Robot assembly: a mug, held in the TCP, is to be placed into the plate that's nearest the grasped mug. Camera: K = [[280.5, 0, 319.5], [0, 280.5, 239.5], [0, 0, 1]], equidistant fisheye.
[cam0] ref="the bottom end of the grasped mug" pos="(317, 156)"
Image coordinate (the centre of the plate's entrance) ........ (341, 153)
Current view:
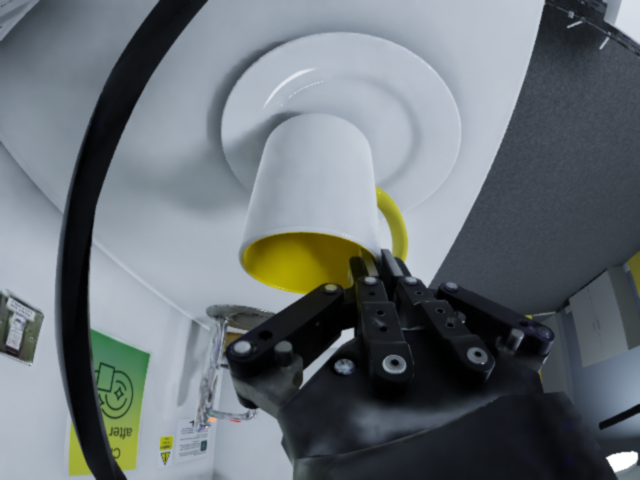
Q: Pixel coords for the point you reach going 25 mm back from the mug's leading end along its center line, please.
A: (315, 179)
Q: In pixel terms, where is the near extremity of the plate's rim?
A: (349, 40)
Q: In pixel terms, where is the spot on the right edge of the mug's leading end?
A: (370, 159)
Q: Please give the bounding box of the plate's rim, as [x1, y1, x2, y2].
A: [226, 40, 456, 222]
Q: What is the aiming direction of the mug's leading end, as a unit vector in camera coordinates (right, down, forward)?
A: [0.05, -0.85, 0.53]
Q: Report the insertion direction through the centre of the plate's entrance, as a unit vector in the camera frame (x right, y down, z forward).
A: [0.05, -0.84, 0.54]
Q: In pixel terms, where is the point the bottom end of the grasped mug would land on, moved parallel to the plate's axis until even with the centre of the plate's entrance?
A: (317, 155)
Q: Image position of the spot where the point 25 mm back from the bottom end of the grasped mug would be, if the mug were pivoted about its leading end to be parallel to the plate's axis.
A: (315, 179)
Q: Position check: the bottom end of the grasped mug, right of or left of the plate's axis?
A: left
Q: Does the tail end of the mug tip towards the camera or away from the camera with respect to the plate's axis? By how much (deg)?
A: 1 deg away
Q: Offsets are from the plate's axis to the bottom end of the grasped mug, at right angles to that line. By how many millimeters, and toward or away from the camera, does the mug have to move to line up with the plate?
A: 3 mm toward the camera.
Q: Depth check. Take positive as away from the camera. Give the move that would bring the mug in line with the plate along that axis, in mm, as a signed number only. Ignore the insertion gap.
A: -3
